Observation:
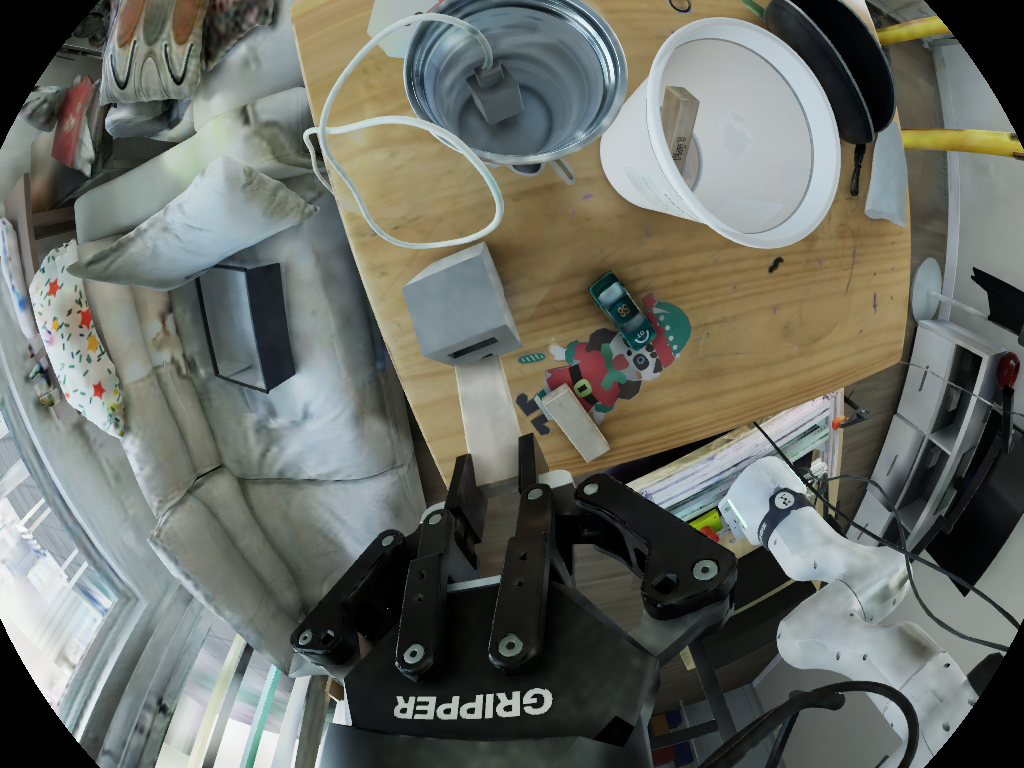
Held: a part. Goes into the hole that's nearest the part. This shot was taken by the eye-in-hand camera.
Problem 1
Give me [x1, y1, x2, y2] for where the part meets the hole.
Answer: [380, 280, 630, 530]
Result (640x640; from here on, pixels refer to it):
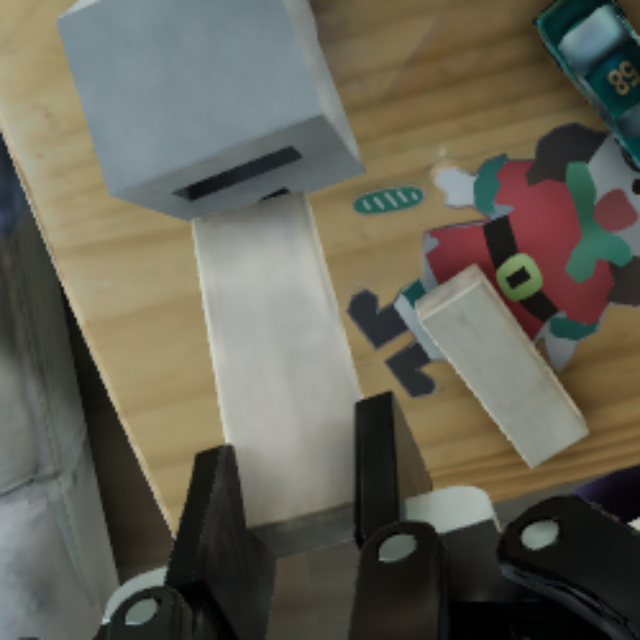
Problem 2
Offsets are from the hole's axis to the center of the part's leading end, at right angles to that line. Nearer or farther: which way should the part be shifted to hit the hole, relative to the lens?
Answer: Nearer
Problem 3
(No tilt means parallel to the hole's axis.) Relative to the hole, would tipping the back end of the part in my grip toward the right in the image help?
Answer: Yes
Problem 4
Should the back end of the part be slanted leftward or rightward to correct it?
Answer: It should be slanted rightward.
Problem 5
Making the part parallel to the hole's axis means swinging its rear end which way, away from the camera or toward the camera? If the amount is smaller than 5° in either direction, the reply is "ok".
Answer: Away
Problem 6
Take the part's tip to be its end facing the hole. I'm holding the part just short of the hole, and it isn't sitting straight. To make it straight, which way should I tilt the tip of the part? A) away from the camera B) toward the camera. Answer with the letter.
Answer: B
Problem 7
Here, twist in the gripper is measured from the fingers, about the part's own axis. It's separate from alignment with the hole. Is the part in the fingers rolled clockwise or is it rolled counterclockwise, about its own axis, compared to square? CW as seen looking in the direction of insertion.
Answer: Clockwise
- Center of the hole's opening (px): (239, 174)
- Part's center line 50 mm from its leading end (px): (294, 410)
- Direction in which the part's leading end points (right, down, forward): [-0.20, -0.72, 0.67]
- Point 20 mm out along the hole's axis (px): (270, 264)
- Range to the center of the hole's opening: 20.7 cm
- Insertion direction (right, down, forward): [-0.34, -0.94, 0.09]
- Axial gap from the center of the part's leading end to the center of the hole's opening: 9.3 mm
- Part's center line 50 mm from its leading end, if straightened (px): (331, 441)
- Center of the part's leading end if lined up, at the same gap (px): (253, 215)
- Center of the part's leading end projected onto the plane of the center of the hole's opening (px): (241, 186)
